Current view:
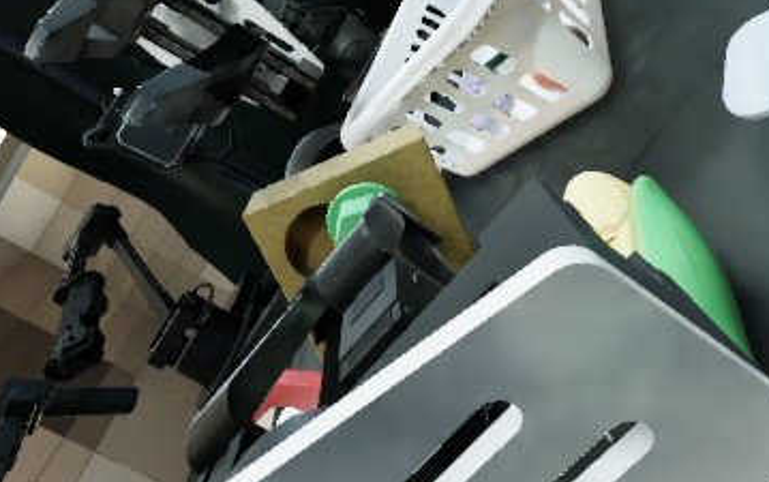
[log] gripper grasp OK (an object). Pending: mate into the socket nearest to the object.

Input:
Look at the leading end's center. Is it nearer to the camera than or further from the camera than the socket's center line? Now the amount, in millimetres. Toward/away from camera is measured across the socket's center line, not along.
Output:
nearer, 16 mm
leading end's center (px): (367, 218)
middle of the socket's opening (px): (327, 244)
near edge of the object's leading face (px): (369, 182)
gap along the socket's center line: 5 mm
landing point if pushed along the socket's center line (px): (367, 212)
